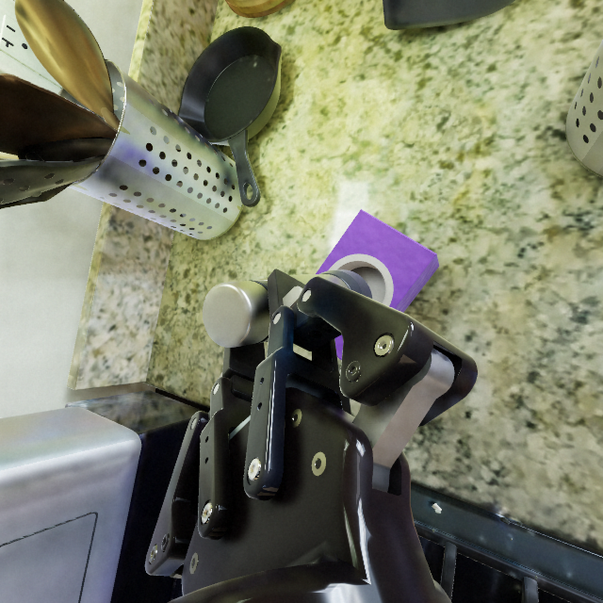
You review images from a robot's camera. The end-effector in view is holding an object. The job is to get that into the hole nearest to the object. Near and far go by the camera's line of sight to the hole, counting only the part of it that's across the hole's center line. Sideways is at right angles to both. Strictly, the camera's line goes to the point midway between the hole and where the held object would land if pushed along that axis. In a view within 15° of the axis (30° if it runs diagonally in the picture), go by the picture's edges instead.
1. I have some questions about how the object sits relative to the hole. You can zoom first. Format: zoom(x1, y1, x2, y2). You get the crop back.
zoom(170, 160, 410, 400)
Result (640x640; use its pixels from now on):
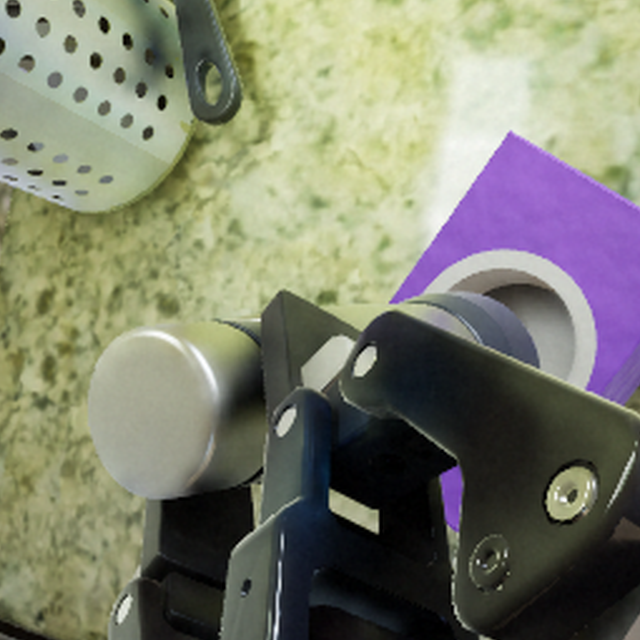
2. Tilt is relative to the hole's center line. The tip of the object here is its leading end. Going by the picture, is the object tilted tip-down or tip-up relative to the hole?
tip-up
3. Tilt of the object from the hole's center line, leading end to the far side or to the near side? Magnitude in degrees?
near side, 1°
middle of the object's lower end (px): [462, 375]
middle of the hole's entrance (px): [495, 346]
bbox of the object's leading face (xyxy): [389, 292, 542, 456]
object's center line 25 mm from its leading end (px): [429, 379]
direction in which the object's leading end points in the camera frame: [0.50, -0.05, 0.86]
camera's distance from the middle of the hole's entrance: 30.8 cm
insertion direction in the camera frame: [0.43, 0.11, 0.90]
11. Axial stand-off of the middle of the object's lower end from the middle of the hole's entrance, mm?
Can't tell exactly from this far: probably 10 to 42 mm. A closer look would settle it.
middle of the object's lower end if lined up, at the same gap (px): [466, 330]
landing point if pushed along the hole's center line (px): [492, 386]
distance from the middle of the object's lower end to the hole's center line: 14.2 mm
